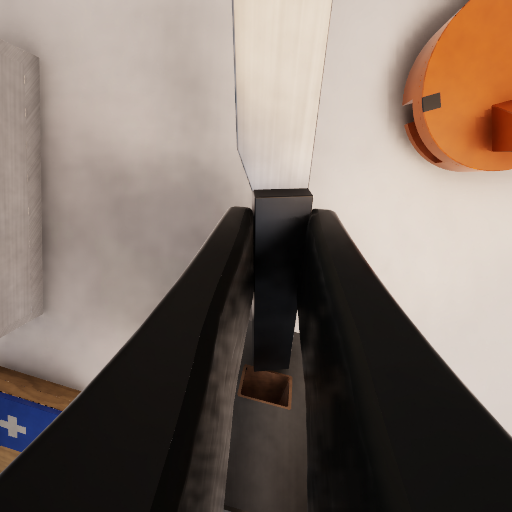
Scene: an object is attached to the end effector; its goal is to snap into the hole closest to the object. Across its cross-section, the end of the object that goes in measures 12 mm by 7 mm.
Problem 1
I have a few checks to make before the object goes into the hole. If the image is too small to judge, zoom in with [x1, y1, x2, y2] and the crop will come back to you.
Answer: [160, 250, 350, 440]
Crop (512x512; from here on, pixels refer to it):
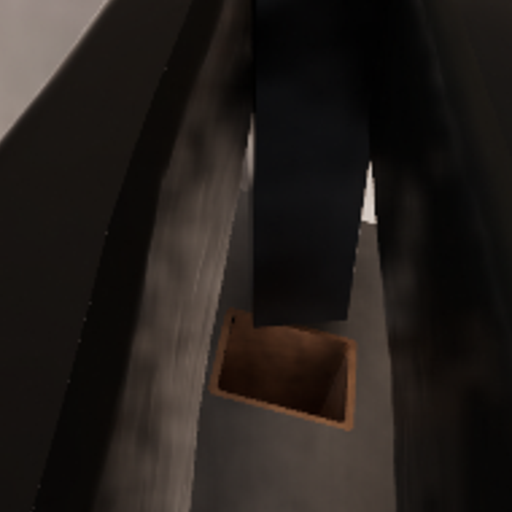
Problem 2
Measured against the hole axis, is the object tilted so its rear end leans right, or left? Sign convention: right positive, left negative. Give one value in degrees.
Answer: -8.6
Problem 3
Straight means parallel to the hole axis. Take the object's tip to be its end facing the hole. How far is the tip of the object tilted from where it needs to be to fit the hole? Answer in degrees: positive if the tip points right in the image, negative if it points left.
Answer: +8.6°
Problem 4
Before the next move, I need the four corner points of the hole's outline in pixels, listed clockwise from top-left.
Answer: (233, 312), (349, 343), (345, 423), (216, 389)
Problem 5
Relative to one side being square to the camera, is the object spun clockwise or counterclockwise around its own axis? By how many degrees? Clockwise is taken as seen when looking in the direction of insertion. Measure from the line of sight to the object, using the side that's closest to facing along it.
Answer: Counterclockwise, 11.3°
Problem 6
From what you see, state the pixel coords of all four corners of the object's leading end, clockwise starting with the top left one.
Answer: (248, 279), (337, 272), (348, 321), (252, 329)
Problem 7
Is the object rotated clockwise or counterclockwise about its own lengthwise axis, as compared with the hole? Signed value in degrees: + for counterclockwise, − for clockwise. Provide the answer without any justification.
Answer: 14.8
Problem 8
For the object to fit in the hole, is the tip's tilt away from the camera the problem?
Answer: Yes
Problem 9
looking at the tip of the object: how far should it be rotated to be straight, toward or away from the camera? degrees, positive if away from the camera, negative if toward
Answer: -5.9°
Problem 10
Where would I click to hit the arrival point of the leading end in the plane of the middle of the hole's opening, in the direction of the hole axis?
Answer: (294, 307)
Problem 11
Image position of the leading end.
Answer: (296, 300)
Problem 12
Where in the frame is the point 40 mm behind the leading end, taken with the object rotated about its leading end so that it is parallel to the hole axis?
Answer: (382, 52)
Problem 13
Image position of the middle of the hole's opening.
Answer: (286, 365)
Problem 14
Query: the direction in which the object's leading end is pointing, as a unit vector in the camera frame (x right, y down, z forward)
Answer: [-0.01, 0.81, 0.58]
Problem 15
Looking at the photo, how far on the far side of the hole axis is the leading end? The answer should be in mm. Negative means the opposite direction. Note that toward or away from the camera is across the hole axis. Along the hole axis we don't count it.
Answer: 7.9
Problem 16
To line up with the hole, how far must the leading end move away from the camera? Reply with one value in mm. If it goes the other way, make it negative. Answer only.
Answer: -7.9
